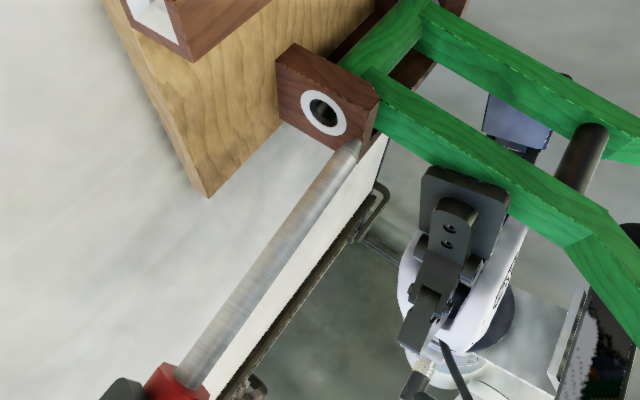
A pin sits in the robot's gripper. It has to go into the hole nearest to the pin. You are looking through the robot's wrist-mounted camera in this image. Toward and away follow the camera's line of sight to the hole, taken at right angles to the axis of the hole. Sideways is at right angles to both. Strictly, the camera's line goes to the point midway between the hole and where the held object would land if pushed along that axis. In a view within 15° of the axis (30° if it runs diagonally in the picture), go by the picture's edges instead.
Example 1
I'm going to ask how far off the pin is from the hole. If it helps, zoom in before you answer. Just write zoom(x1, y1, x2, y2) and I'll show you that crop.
zoom(270, 80, 430, 240)
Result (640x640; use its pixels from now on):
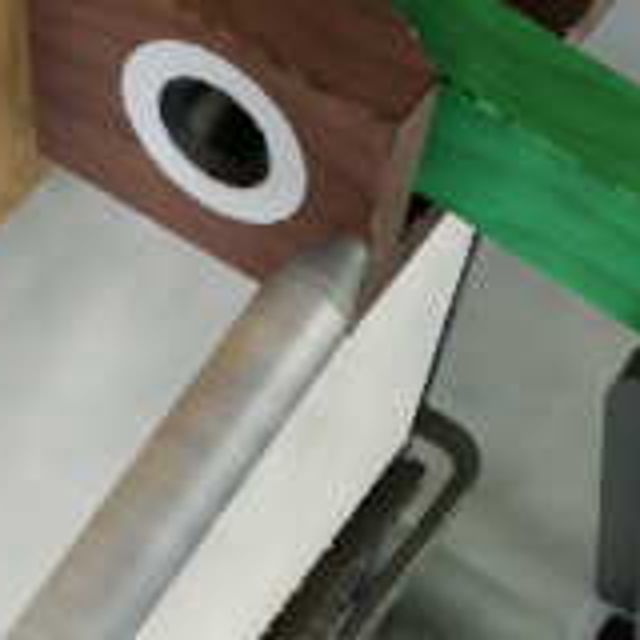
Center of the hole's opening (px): x=213, y=133
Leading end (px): x=352, y=242
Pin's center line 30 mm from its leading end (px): x=164, y=505
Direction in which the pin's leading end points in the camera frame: [0.56, -0.79, 0.24]
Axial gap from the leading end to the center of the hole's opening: 2.9 mm
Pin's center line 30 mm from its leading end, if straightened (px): x=156, y=477
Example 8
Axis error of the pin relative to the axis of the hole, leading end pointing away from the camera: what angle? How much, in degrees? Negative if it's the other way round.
-9
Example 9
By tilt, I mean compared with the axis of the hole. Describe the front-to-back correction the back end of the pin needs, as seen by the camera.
Leaning toward the camera
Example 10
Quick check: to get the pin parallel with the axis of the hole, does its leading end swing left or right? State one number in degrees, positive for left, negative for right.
-4
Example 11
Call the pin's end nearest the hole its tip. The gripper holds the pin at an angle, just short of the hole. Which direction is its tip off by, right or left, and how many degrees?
Left, 4 degrees
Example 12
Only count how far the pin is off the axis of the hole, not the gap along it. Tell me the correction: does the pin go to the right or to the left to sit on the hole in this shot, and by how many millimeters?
To the left, 16.2 millimeters
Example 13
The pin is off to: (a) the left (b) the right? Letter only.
b
